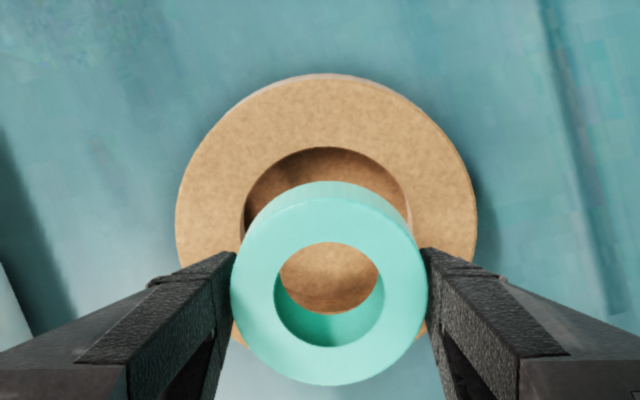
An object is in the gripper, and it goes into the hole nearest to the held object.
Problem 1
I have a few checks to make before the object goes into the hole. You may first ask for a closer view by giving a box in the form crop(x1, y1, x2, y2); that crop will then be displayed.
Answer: crop(80, 20, 460, 400)
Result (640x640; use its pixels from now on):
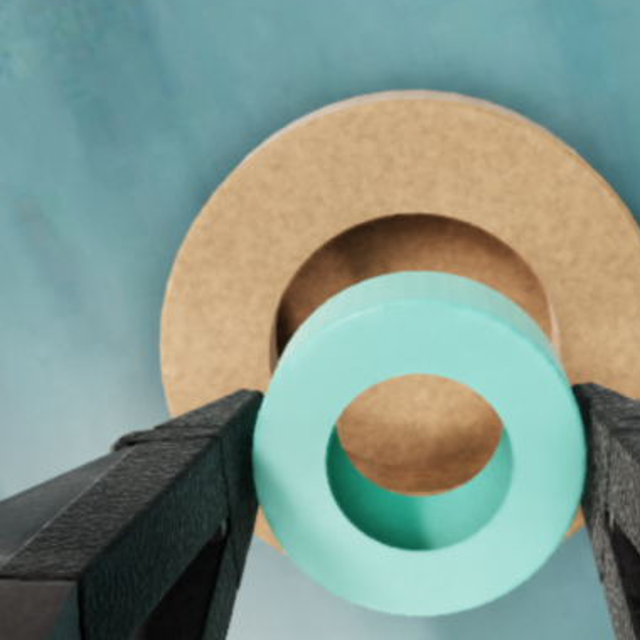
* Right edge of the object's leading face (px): (570, 411)
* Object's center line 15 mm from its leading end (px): (419, 453)
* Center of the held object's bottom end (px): (419, 417)
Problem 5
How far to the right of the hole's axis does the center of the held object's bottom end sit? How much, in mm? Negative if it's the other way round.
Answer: 0.3
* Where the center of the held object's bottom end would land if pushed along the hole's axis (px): (417, 370)
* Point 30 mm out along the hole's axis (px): (417, 420)
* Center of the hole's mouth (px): (414, 356)
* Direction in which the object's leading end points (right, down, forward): [0.01, -0.22, 0.97]
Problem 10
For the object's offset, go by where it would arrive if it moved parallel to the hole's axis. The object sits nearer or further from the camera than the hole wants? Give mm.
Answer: Further, 2.3 mm.
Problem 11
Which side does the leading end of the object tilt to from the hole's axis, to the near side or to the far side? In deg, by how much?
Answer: Far side, 1 degree
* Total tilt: 2 degrees
